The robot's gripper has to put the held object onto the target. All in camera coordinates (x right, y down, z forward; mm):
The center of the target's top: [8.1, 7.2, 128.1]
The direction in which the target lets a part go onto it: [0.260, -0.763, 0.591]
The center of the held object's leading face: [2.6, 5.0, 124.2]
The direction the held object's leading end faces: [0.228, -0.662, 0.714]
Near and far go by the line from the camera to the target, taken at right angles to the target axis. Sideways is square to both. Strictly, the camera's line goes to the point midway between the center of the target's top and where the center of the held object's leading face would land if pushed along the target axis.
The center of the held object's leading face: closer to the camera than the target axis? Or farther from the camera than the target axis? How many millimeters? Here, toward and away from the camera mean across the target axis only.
closer, 3.8 mm

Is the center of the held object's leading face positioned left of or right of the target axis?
left

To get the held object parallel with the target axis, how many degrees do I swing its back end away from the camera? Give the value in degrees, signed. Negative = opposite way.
9.3
